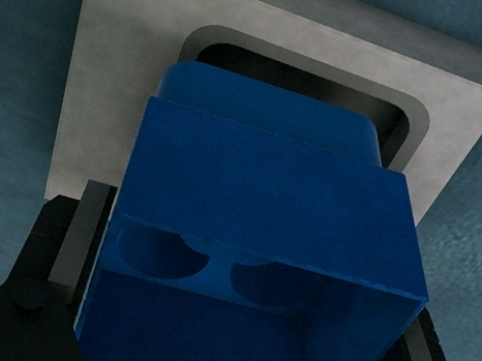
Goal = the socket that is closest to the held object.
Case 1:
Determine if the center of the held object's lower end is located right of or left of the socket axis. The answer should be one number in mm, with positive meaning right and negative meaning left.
-7.8
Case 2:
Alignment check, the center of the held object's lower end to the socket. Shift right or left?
right
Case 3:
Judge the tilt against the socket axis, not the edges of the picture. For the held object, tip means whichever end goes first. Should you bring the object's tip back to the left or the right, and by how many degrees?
The right, 5°
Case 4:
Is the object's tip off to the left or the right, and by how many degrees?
The left, 5°
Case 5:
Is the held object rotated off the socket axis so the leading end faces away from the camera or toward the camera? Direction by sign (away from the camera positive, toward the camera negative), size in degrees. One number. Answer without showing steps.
-1
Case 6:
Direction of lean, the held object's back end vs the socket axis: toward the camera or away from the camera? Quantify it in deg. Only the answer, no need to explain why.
away, 1 degree
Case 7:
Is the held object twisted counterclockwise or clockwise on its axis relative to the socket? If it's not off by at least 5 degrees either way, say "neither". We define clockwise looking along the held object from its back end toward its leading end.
neither
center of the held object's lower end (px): [244, 168]
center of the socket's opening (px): [275, 157]
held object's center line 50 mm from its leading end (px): [229, 319]
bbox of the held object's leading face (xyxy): [118, 50, 387, 260]
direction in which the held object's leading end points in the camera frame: [0.04, -0.60, 0.80]
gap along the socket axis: 6.4 mm
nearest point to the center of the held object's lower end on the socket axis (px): [272, 171]
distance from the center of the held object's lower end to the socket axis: 7.8 mm
